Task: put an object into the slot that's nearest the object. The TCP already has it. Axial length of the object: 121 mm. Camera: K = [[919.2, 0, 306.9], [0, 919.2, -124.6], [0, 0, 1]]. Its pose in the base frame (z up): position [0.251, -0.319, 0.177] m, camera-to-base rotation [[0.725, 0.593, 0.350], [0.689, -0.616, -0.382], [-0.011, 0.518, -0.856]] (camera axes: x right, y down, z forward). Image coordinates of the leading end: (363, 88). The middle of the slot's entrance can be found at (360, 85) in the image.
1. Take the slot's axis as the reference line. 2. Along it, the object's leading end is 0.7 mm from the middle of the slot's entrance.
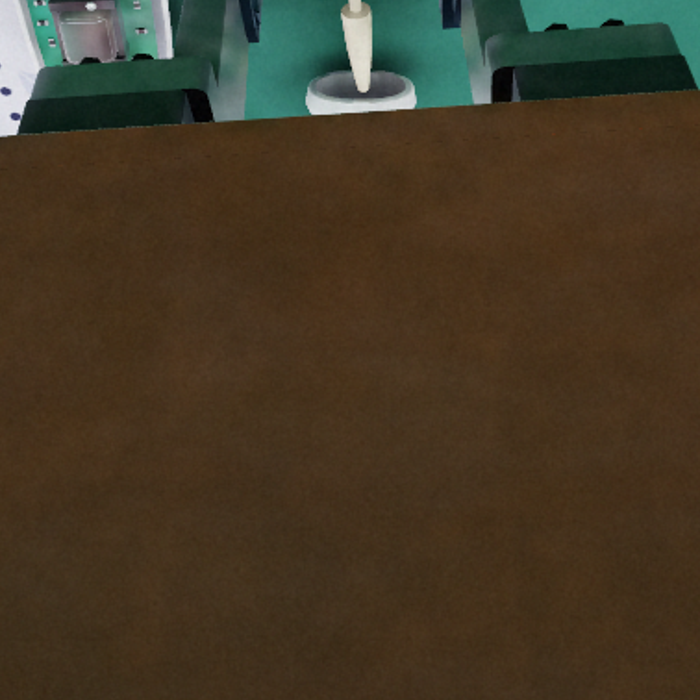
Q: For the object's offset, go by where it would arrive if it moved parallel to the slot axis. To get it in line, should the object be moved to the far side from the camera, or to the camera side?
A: To the far side from the camera, 2 mm.
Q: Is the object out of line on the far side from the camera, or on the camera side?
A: On the camera side, 2 mm.
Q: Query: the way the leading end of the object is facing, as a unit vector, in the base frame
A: [0.76, -0.65, 0.00]
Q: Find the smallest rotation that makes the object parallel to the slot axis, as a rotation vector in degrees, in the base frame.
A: [0, 0, -5]
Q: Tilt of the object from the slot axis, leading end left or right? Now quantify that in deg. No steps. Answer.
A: right, 5°
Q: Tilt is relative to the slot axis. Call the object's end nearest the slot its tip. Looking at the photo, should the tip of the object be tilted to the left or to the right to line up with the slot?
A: To the left.
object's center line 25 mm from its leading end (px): (355, 8)
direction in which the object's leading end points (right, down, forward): [0.10, 0.85, 0.52]
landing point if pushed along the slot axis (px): (363, 90)
